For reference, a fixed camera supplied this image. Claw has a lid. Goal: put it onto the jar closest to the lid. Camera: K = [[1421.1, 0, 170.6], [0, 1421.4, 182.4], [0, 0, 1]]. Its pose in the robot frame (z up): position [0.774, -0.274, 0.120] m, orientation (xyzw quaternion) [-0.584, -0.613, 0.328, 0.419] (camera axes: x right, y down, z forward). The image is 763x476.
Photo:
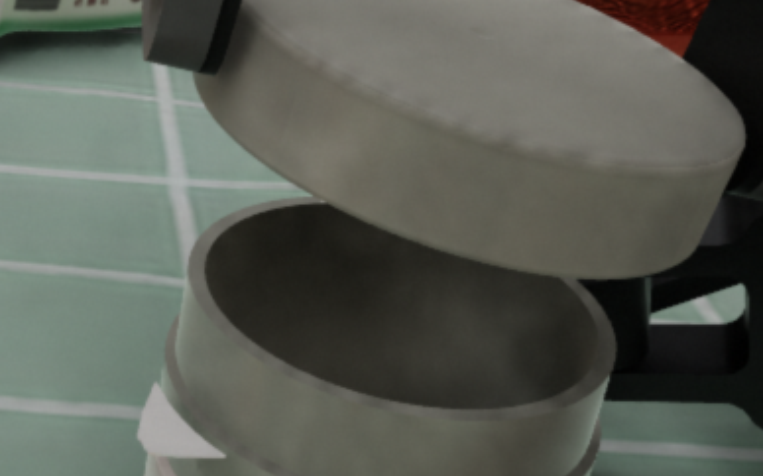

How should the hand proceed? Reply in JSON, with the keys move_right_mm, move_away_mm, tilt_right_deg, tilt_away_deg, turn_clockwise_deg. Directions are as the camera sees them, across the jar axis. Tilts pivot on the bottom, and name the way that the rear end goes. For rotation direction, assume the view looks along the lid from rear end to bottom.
{"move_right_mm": -0.6, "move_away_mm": -0.5, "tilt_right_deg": -7, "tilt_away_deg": -1, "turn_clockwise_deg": 0}

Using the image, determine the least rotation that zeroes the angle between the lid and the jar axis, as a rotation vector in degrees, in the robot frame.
[7, -1, 0]

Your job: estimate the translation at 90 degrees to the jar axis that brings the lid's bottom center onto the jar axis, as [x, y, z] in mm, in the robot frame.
[0.3, -0.8, 0.0]

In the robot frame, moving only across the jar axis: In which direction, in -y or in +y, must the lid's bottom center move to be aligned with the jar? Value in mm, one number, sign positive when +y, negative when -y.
-0.8

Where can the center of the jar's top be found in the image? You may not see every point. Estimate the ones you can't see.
[400, 293]

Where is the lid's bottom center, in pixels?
[443, 136]

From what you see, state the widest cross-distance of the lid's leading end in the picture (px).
536

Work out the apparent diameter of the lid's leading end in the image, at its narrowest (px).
189

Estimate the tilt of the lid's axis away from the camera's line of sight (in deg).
69.4

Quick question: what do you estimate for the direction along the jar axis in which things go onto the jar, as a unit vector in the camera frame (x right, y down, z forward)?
[-0.13, 0.89, 0.43]

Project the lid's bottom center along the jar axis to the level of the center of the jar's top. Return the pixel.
[406, 292]
